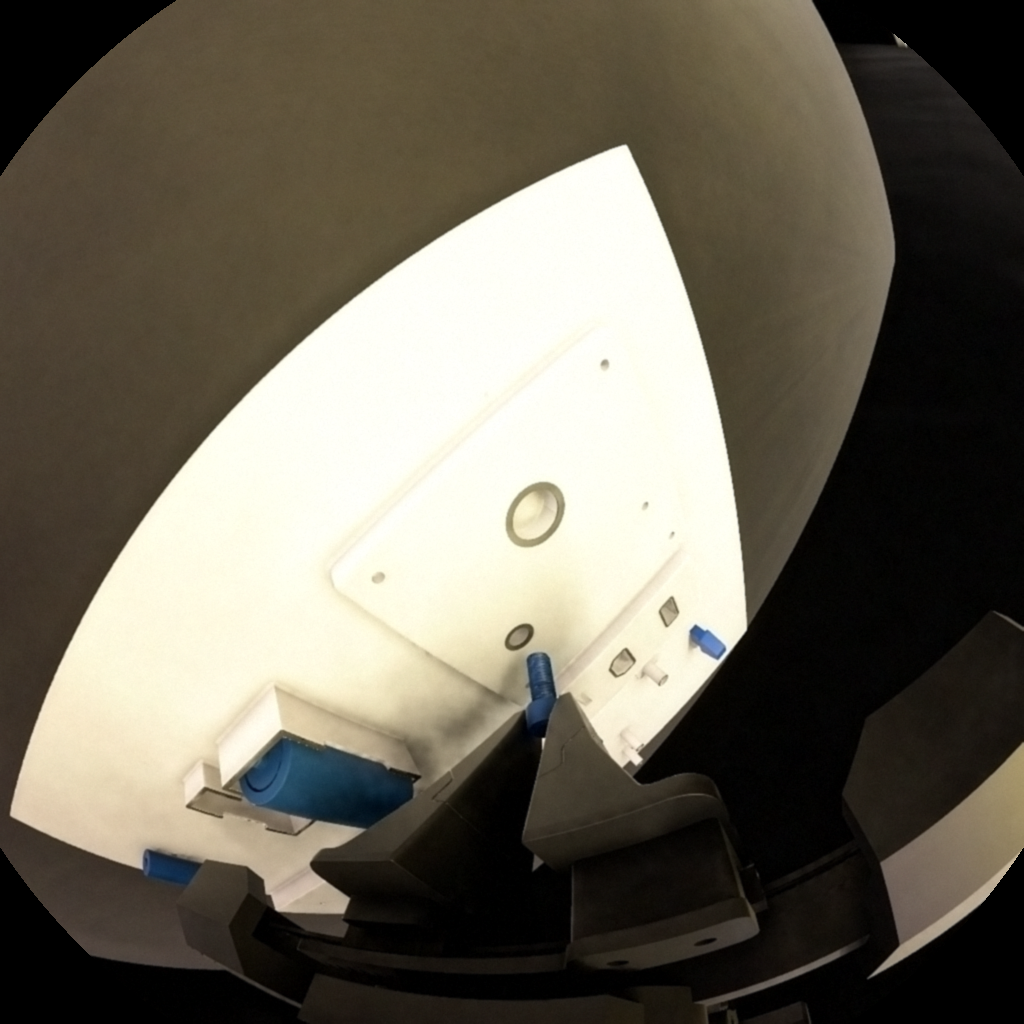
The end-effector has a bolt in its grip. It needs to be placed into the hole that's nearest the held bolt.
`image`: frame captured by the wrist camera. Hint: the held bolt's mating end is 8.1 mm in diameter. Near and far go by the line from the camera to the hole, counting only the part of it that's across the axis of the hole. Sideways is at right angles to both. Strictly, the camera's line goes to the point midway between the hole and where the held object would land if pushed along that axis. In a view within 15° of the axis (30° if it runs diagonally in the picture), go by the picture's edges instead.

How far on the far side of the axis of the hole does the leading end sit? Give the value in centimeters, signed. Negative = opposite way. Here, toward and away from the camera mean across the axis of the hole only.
-0.07
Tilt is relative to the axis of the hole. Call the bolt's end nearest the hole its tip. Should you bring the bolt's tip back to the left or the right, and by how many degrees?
The left, 25°
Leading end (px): (538, 659)
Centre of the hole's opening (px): (519, 637)
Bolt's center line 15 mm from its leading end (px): (543, 694)
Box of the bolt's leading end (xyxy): [526, 651, 549, 666]
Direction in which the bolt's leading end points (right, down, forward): [-0.07, -0.51, 0.86]
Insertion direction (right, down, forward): [-0.52, -0.39, 0.76]
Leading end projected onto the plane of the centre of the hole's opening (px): (518, 637)
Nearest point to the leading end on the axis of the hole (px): (539, 659)
